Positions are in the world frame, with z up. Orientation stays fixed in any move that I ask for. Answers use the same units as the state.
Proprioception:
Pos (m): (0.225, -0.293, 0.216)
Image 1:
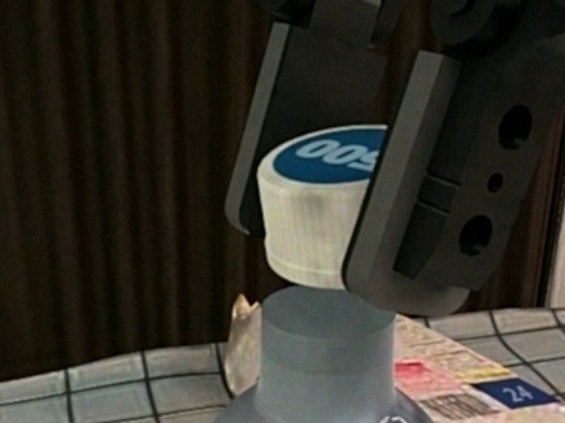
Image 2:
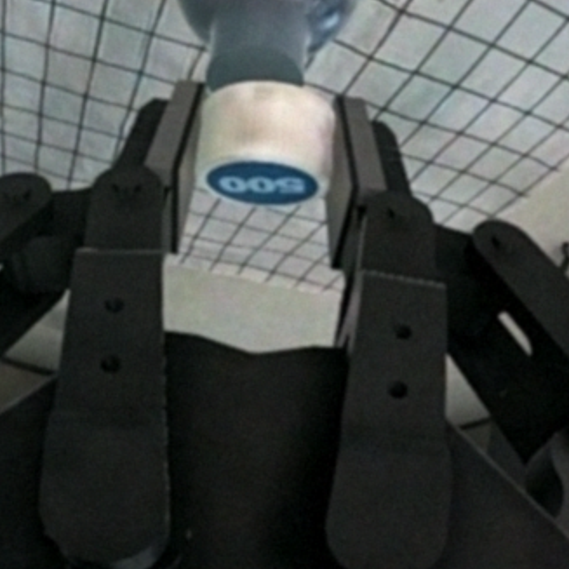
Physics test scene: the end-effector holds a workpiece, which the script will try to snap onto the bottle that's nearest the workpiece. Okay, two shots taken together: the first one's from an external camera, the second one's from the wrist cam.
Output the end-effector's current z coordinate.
0.216 m
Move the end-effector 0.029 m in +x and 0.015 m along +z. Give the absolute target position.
(0.254, -0.293, 0.231)
